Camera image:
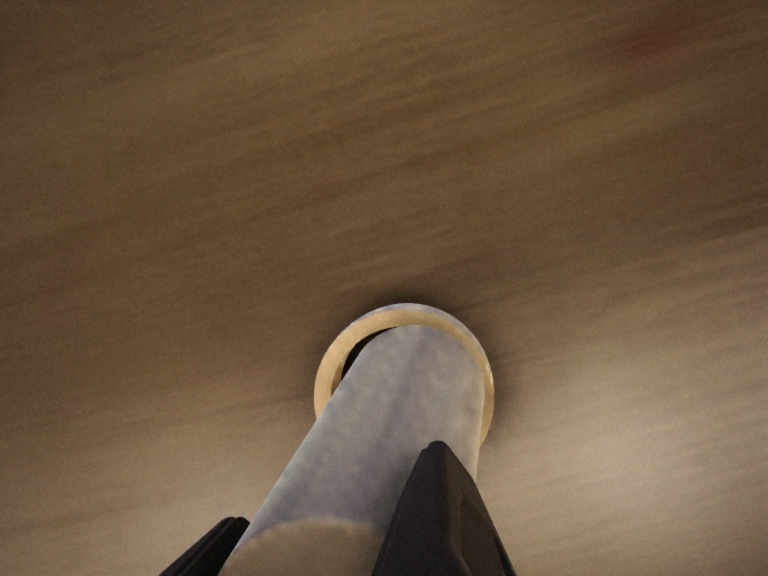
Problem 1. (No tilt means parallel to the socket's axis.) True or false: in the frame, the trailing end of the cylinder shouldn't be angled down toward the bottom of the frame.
True

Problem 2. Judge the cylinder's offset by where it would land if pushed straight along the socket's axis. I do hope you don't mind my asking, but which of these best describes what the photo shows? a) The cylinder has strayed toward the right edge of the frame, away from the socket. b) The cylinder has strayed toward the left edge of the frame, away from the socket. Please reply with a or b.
a

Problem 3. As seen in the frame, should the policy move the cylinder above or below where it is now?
Below

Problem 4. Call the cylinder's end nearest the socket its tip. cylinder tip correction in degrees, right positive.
-3

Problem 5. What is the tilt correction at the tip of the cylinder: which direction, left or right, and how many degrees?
Left, 3°
